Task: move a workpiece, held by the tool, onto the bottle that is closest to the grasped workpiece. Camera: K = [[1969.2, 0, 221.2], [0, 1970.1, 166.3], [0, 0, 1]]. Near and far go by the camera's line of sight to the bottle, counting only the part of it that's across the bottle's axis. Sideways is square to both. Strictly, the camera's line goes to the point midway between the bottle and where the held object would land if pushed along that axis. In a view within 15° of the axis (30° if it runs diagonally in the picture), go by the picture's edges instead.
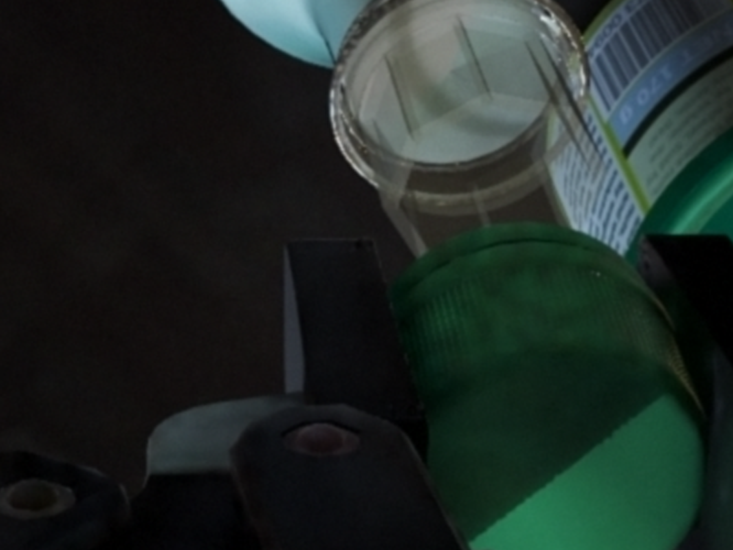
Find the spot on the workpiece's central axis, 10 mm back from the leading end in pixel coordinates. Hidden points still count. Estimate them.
(532, 417)
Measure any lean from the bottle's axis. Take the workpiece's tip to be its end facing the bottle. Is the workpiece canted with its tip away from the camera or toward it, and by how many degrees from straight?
Tip away from the camera, 6°
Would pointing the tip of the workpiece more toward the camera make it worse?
No
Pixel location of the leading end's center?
(512, 350)
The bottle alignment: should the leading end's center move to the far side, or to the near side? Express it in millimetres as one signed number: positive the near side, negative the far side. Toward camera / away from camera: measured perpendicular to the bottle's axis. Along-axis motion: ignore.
1.9
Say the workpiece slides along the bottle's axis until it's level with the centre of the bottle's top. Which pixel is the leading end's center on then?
(466, 216)
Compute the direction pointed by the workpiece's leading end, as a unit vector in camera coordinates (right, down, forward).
[-0.03, -0.45, 0.89]
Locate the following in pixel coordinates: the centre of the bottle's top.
(495, 189)
